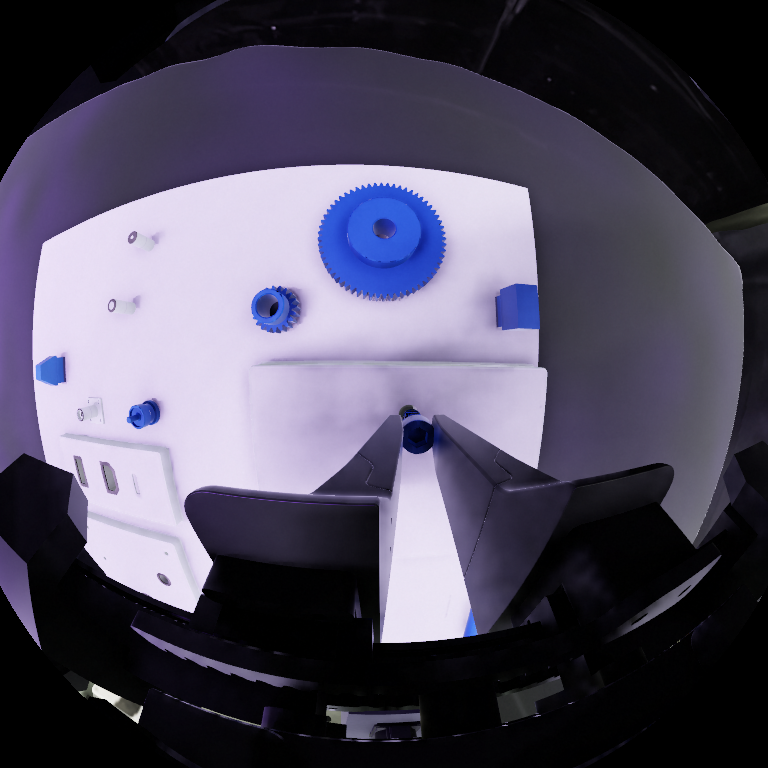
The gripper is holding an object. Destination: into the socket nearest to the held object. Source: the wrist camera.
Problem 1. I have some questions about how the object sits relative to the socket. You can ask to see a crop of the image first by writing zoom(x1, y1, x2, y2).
zoom(380, 360, 480, 460)
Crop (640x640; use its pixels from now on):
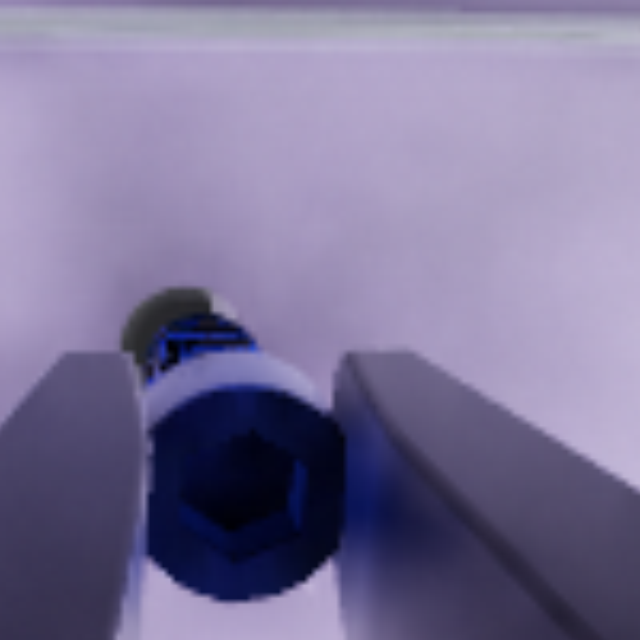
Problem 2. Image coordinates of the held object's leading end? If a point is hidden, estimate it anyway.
(202, 368)
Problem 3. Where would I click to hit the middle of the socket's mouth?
(183, 349)
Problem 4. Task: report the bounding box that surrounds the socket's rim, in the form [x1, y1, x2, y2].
[121, 287, 244, 409]
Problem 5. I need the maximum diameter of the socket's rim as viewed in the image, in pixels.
125 px
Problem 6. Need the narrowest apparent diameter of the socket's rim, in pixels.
119 px
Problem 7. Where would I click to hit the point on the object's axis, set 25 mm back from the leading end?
(231, 479)
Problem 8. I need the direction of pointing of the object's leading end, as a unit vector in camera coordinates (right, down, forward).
[0.02, -0.14, 0.99]
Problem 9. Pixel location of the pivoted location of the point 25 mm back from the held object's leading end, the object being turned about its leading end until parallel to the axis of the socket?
(276, 465)
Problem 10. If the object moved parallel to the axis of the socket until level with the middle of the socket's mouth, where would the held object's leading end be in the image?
(188, 351)
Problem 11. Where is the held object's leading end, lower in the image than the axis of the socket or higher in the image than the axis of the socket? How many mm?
0 mm
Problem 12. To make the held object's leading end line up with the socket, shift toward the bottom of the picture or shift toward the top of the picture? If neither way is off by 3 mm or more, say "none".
none
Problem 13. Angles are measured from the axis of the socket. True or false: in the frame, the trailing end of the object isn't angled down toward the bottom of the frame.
False
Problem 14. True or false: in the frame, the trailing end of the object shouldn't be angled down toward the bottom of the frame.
True
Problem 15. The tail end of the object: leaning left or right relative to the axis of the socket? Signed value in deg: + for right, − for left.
-6
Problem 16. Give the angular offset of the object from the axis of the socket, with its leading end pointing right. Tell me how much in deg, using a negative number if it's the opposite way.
6
